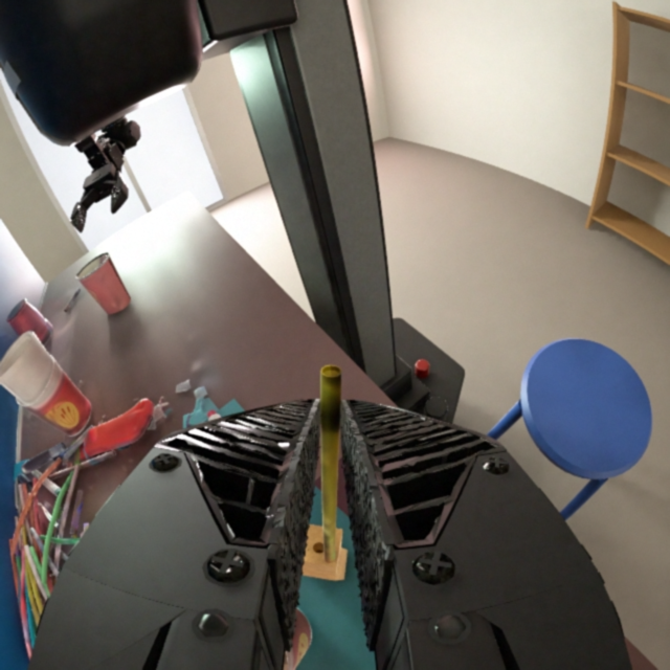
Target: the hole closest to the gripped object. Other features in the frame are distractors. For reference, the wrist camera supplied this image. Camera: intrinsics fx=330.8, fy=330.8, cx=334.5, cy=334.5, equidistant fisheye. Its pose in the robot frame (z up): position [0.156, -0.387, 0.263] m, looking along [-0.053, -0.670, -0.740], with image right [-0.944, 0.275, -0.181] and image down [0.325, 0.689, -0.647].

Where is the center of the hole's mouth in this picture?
[319, 547]
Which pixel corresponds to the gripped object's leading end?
[329, 558]
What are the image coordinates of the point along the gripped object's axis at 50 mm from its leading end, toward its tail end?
[329, 514]
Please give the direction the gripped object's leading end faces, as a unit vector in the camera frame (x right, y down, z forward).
[-0.02, 0.88, 0.47]
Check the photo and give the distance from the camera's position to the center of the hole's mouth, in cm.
20.1 cm
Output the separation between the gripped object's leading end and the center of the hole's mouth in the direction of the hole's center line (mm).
6 mm
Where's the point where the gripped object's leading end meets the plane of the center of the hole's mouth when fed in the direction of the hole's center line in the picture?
[329, 561]
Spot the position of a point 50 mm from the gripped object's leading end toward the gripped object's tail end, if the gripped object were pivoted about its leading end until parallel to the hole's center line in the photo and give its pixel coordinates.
[330, 523]
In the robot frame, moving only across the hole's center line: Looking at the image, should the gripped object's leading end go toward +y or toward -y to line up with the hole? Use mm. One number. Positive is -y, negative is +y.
+10
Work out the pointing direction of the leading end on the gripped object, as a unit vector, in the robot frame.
[0.28, 0.29, -0.92]
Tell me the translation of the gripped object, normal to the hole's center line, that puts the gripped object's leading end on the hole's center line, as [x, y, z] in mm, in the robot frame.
[3.7, -9.6, -1.0]
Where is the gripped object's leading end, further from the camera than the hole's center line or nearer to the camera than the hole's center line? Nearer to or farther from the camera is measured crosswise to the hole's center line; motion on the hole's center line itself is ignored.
Nearer
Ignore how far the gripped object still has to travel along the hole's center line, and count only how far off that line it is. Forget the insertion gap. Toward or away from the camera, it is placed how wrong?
Too much toward the camera
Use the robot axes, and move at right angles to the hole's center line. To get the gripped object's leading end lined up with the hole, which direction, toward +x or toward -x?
+x
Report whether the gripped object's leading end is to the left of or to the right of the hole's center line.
Right
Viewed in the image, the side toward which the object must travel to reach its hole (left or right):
Left
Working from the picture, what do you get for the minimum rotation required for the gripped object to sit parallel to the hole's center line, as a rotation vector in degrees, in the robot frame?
[-5, 1, -1]
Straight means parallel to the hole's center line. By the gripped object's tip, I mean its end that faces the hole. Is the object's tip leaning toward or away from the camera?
It's leaning toward the camera.
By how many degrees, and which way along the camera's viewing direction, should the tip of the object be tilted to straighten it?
5° away from the camera
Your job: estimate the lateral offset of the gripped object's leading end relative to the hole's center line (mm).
10 mm
